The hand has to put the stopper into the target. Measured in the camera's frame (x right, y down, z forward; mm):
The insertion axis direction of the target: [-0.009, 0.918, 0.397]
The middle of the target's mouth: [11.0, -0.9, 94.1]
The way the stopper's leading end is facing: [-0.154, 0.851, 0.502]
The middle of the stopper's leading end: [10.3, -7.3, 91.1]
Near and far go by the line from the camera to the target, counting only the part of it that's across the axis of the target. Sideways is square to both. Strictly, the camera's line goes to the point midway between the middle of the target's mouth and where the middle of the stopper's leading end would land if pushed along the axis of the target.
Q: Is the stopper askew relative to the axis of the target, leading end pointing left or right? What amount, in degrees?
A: left, 9 degrees

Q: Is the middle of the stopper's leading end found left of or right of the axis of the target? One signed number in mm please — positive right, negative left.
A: -0.7

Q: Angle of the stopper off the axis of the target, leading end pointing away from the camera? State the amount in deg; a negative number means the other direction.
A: 6
